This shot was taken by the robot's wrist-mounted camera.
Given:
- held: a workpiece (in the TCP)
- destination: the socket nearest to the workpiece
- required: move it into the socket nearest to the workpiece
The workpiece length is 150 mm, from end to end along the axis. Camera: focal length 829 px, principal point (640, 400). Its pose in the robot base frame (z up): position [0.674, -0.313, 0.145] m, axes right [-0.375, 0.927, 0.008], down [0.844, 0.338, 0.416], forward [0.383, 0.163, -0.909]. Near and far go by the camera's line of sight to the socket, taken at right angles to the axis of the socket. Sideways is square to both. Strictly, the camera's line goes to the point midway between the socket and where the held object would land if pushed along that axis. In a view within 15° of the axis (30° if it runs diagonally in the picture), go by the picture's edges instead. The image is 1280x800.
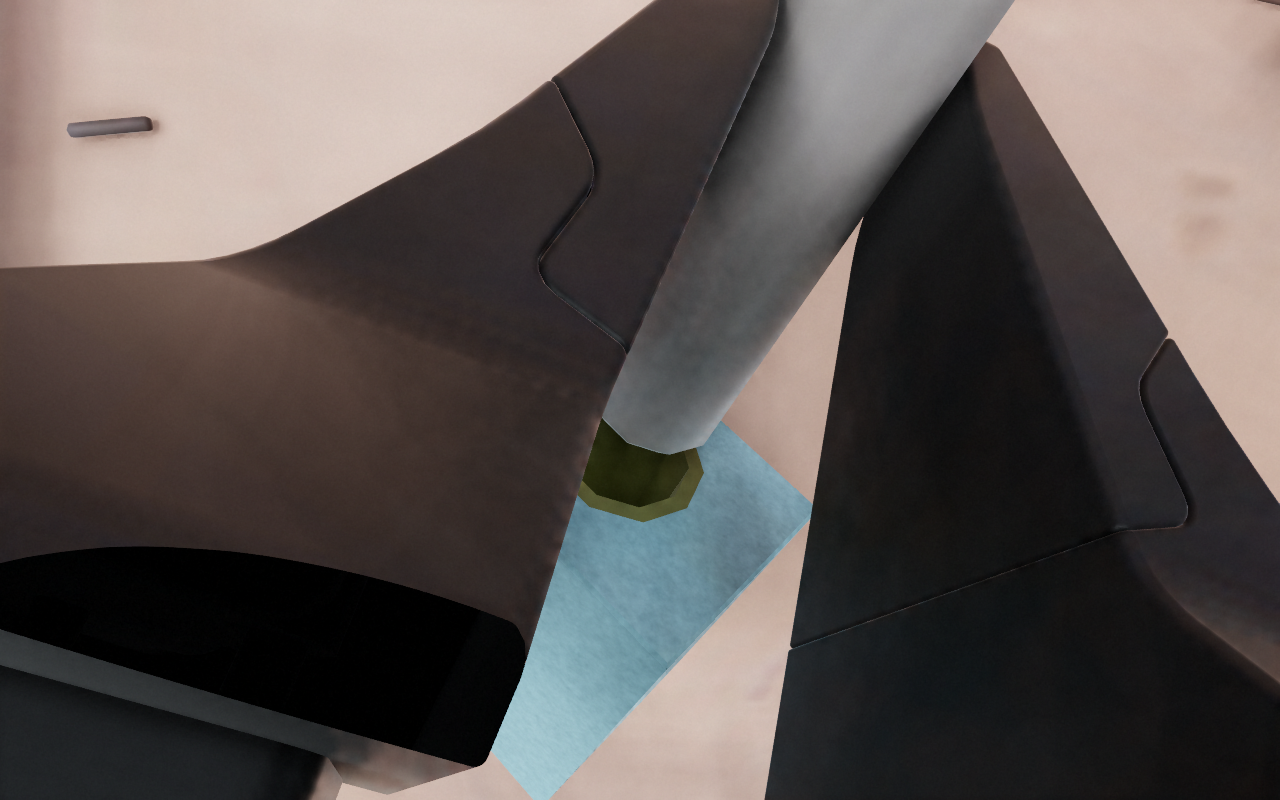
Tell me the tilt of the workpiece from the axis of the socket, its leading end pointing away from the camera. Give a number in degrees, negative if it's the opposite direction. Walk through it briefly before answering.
Leading end at (646, 411)
50 mm back along its center line: (860, 48)
If it were straight, that would be at (857, 42)
The difference has a component of 2.9 px closer to the camera
At about 3.82 px/mm, that's 2.9 / 3.82 = 0.8 mm
Its tail end leans asin(0.8 / 50) = 1° that way, so its leading end points farther from the camera
=> 1
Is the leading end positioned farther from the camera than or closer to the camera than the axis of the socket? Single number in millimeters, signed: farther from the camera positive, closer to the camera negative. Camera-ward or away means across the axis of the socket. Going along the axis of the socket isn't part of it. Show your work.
Leading end at (646, 411), socket at (624, 448)
Gap along the axis ≈ 5.0 mm
Pushed straight in, it lands at (632, 435)
Its miss has a component of 15.5 px farther from the camera
Scale that way ≈ 5.6 px/mm
Offset = 15.5 / 5.6 = 2.8 mm
=> 2.8
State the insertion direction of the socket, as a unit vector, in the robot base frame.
[0.93, 0.00, -0.36]
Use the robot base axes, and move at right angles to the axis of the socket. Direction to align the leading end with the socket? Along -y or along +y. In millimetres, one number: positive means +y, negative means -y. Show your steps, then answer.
Move right ≈ -0.1 mm, along [0.09, 0.97, 0.23]
Move farther from the camera ≈ -2.8 mm, along [-0.35, 0.24, -0.90]
y: -0.1 × 0.97 + -2.8 × 0.24 = -0.8 mm
=> -0.8
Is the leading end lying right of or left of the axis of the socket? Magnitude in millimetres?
right, 0.1 mm
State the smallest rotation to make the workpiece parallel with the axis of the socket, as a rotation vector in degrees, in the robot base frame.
[0, -1, 0]
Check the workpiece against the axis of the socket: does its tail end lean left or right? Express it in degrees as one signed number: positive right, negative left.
1
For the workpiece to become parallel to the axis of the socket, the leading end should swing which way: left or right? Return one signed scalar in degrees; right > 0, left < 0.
1
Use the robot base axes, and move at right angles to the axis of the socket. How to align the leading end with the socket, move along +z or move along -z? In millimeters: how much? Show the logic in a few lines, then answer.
Move right ≈ -0.1 mm, along [0.09, 0.97, 0.23]
Move farther from the camera ≈ -2.8 mm, along [-0.35, 0.24, -0.90]
z: -0.1 × 0.23 + -2.8 × -0.9 = 2.5 mm
=> +z, 2.5 mm
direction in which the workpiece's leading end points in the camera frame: [-0.36, 0.62, 0.70]
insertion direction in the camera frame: [-0.35, 0.64, 0.69]
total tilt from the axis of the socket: 1°
